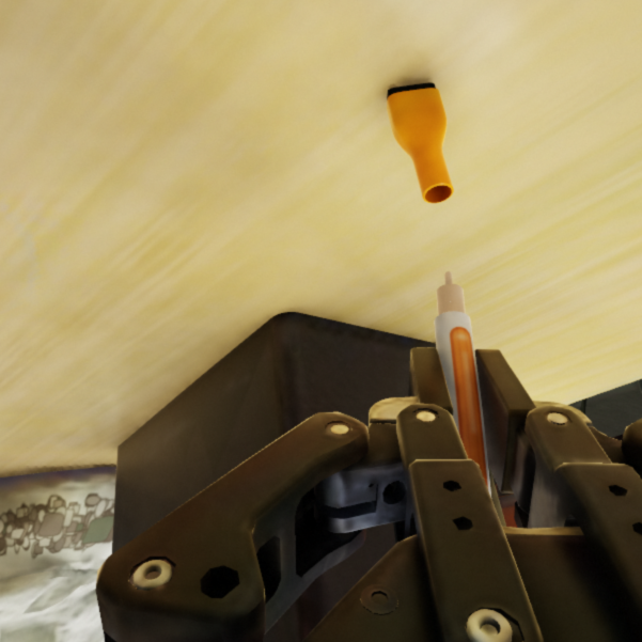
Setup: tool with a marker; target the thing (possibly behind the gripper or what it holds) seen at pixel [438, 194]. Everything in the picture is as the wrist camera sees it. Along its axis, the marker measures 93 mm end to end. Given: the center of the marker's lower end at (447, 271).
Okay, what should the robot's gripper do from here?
Tilt the marker's tail end 7.4 deg to the right and 8.8 deg away from the viewer, pivoting on its leading end. Move the marker 0.3 cm to the right. Then guide it straight in.
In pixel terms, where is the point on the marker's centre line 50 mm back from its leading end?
(461, 425)
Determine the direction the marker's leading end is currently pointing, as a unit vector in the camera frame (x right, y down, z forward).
[0.04, -0.82, 0.57]
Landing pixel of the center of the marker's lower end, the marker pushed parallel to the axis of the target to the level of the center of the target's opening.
(428, 197)
